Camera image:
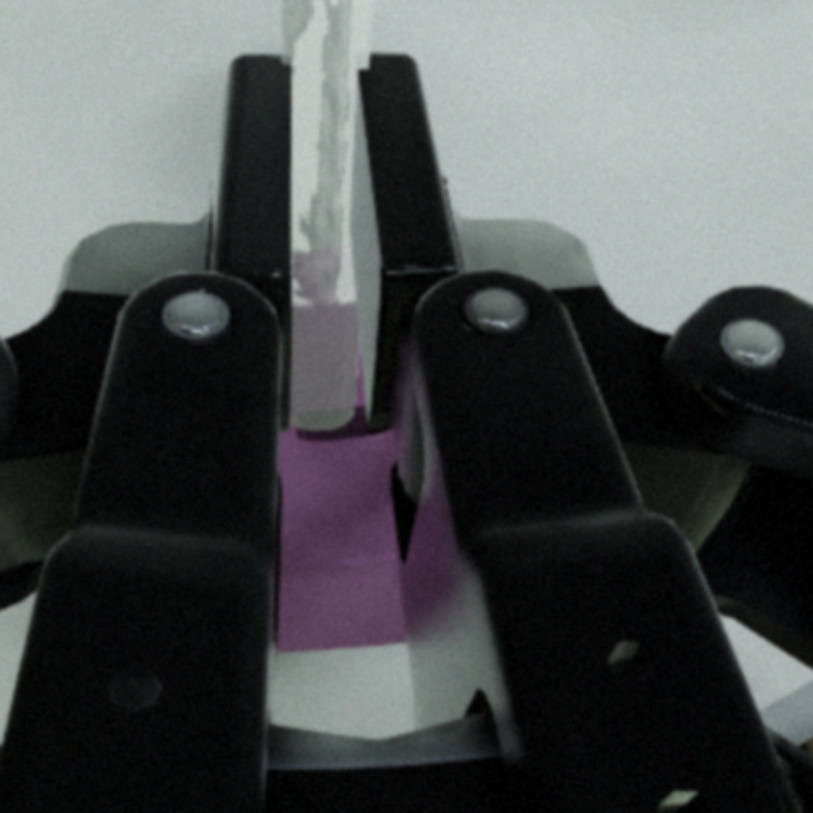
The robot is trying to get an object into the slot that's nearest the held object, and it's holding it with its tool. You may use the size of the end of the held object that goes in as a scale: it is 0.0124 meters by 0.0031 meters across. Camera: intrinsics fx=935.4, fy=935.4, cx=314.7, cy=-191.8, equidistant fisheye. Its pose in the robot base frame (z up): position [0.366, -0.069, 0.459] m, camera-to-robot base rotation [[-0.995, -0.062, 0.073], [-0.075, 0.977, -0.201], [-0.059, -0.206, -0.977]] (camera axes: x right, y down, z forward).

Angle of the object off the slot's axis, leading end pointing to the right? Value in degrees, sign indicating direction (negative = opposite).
-13

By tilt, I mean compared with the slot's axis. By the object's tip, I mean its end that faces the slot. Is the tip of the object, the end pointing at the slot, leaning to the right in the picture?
No

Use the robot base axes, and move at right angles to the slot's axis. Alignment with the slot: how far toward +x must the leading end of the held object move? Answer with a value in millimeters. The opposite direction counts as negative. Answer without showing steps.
-5.1

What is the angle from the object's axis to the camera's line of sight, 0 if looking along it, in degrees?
35

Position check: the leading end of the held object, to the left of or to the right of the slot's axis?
Left

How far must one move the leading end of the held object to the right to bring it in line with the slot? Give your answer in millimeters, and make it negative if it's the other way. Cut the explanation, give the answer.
5.1

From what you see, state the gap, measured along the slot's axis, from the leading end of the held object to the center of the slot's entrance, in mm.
0.5

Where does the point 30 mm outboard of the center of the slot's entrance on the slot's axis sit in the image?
(304, 299)

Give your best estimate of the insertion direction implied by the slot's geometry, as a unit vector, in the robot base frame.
[-0.24, 0.84, -0.49]

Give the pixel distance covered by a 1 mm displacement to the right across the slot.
6.6

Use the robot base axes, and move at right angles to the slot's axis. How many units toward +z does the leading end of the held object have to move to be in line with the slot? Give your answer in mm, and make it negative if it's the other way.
0.2

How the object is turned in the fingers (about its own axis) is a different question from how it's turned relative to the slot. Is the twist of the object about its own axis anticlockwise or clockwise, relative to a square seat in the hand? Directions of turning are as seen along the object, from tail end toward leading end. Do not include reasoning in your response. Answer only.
Clockwise

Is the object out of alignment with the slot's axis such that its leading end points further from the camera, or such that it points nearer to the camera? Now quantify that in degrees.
4 degrees further

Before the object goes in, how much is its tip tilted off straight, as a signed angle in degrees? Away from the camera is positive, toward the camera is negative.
+4°

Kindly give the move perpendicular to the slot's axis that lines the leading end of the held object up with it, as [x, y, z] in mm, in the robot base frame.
[-5.1, -1.4, 0.2]

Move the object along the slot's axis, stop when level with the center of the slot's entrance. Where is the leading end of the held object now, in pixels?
(311, 427)

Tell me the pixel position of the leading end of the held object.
(311, 425)

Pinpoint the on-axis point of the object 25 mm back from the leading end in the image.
(316, 324)

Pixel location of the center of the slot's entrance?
(346, 423)
